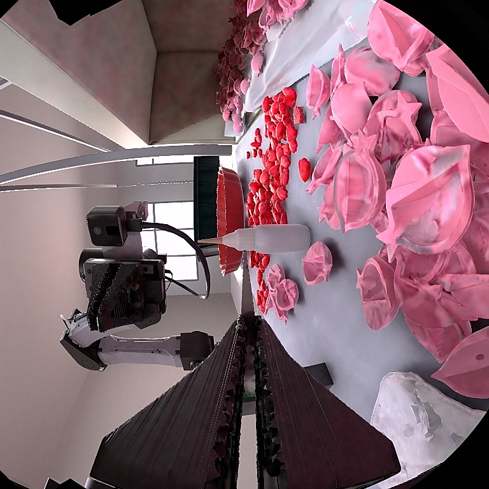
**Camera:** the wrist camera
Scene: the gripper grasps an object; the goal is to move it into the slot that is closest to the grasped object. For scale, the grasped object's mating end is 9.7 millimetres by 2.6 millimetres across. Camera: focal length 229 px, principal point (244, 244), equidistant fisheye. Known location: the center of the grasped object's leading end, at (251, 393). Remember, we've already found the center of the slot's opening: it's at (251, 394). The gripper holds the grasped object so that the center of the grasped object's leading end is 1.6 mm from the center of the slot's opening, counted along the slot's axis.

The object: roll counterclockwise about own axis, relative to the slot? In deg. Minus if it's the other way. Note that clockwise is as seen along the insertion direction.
-9
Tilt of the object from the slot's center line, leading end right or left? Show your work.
Leading end at (251, 393)
50 mm back along its center line: (250, 360)
If it were straight, that would be at (260, 363)
The difference has a component of 10.7 px left
At about 1.88 px/mm, that's 10.7 / 1.88 = 5.7 mm
Its back end leans asin(5.7 / 50) = 7° that way, so its leading end points right
Final answer: right
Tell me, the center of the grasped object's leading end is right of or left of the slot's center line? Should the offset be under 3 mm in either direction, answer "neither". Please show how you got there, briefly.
Leading end at (251, 393), slot at (251, 394)
Gap along the axis ≈ 1.6 mm
Pushed straight in, it lands at (251, 394)
Its miss has a component of 0.1 px left
Scale that way ≈ 1.41 px/mm
Offset = 0.1 / 1.41 = 0.1 mm
Final answer: neither
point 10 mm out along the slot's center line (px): (253, 389)
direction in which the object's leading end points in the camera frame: [0.04, 0.86, 0.51]
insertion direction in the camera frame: [-0.06, 0.84, 0.54]
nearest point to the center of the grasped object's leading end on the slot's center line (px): (252, 393)
